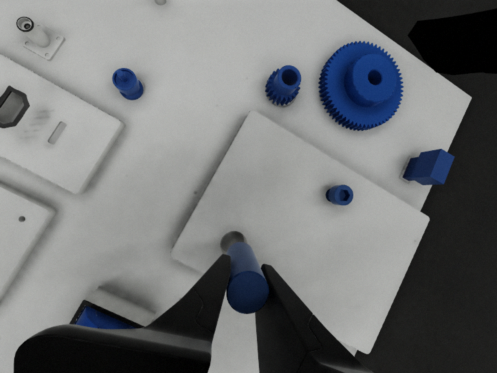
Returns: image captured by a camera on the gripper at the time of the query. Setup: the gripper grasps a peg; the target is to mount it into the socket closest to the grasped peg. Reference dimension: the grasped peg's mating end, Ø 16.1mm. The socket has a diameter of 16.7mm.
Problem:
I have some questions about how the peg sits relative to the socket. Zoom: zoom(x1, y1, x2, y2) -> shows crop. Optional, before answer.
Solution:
zoom(190, 210, 290, 310)
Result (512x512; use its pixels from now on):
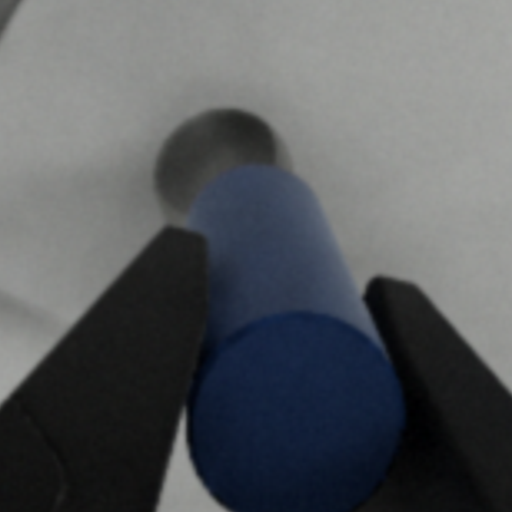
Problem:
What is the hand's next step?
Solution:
Swing the peg's back end 4° to the right, pivoting on its leading end. Move the peg 2.1 mm to the left and 3.5 mm toward the top of the picture. Then push it straight in.
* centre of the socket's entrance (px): [223, 177]
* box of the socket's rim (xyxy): [154, 108, 292, 247]
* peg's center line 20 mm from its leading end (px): [267, 291]
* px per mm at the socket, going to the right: 8.2
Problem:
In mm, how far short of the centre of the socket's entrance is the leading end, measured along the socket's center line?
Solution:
Unclear when looking along the axis: probably 5 to 22 mm. A side view would settle it.
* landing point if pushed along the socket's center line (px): [241, 206]
